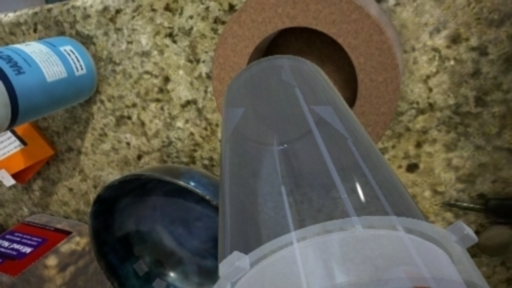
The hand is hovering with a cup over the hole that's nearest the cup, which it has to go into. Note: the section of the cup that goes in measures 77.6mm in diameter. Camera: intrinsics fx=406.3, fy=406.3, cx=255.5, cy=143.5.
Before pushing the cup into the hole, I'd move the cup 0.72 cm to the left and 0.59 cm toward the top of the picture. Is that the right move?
Not yet. That move goes the wrong way. Tilt the cup's tail end 27° to the left and 16° toward the top of the picture, pivoting on its leading end. Shift the cup 0.72 cm to the right and 0.59 cm toward the top of the picture. Then push it straight in.
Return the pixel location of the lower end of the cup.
[277, 104]
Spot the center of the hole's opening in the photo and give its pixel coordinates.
[298, 86]
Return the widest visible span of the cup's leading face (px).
110 px
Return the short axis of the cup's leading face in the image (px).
90 px
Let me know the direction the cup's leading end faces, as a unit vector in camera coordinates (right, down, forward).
[-0.13, -0.63, 0.77]
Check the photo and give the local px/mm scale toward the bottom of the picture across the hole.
1.4
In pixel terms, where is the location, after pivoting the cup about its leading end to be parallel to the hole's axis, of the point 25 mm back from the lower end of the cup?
[264, 116]
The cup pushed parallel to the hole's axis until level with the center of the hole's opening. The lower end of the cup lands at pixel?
[288, 93]
